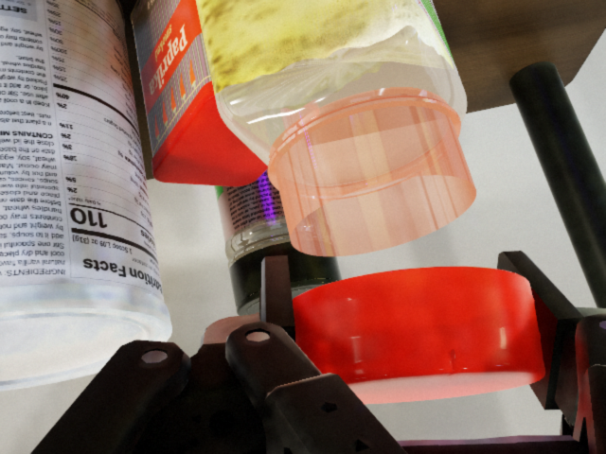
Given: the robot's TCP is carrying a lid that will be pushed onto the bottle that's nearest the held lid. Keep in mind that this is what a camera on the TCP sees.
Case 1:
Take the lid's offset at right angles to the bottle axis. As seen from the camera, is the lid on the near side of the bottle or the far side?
near

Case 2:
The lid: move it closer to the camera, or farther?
Farther

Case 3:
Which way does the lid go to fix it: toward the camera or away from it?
Away from the camera, 8.6 mm.

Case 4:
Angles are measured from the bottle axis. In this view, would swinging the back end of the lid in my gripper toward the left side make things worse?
Yes

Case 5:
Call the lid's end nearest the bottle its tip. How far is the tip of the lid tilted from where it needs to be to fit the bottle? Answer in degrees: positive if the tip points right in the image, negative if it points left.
+8.6°

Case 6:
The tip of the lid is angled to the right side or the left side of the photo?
It is angled to the right side.
